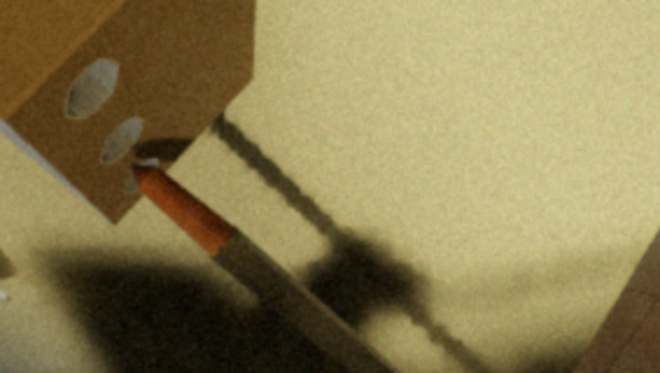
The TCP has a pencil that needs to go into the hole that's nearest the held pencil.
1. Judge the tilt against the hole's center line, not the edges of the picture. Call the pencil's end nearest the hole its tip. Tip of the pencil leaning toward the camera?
Yes
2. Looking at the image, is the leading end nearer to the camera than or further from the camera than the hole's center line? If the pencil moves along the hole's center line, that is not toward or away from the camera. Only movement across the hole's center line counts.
Nearer
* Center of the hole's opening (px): (122, 140)
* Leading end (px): (130, 163)
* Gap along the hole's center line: 3.6 mm
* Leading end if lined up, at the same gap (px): (141, 157)
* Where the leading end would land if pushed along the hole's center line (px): (110, 146)
